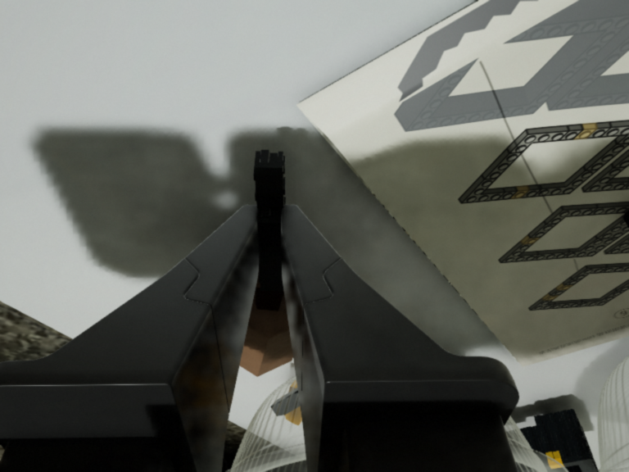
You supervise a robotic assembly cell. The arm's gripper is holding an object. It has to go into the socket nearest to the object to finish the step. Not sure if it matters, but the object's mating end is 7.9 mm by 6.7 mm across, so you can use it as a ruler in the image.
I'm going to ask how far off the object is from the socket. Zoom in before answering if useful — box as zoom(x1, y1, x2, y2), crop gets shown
zoom(180, 190, 330, 340)
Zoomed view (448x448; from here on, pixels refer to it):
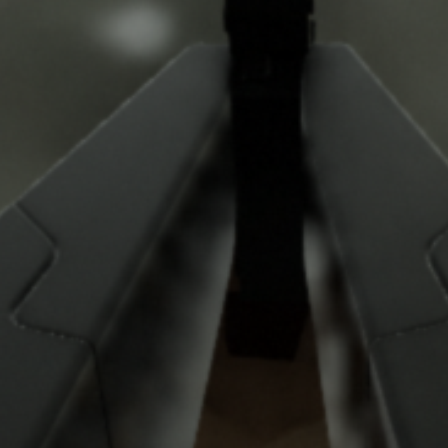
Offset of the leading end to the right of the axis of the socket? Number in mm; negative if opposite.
-0.5
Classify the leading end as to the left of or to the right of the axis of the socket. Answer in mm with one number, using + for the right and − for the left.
-0.5
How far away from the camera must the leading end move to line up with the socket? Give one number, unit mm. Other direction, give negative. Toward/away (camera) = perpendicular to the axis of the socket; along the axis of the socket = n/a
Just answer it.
-1.7
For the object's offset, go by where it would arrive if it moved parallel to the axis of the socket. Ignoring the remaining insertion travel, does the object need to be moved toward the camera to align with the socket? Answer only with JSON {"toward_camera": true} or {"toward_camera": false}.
{"toward_camera": true}
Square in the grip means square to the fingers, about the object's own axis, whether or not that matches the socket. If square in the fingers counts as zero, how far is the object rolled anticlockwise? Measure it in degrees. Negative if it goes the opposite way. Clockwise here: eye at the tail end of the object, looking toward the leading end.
0
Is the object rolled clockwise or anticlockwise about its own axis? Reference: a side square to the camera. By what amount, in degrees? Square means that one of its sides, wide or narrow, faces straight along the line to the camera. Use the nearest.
4° clockwise
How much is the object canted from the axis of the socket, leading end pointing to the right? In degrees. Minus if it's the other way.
11
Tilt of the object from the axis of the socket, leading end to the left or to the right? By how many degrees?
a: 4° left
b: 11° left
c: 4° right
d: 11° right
d
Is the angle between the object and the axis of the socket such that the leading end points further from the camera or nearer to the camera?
nearer
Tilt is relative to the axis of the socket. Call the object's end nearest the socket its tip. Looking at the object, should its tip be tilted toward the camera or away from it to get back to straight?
away
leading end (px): x=277, y=276
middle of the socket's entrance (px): x=268, y=326
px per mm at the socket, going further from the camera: 8.2
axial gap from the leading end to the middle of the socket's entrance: 6.5 mm
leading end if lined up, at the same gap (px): x=278, y=290
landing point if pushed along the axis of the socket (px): x=267, y=312
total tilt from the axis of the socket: 11°
